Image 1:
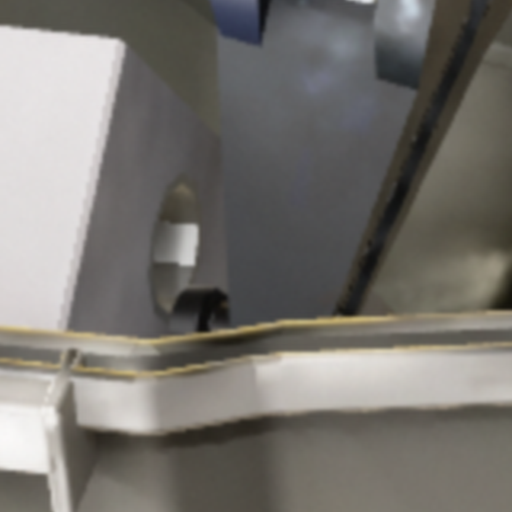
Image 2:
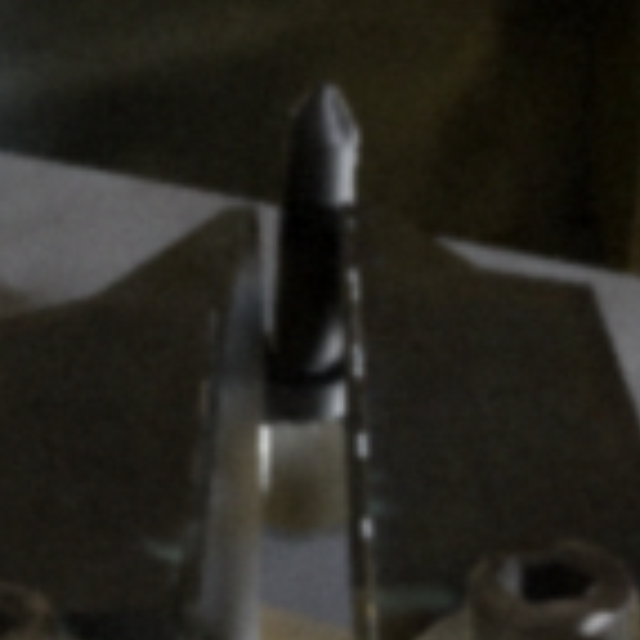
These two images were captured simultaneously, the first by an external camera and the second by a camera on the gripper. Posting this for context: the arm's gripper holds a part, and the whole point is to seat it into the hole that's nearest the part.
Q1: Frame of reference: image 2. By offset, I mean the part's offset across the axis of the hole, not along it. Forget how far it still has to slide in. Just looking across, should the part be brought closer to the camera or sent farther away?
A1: closer

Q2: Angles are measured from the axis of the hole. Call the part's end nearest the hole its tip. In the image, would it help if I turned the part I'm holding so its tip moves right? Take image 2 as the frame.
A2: Yes

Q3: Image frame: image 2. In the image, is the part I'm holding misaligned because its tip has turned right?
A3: No

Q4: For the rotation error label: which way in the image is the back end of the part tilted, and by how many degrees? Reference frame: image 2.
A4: Right, 6°
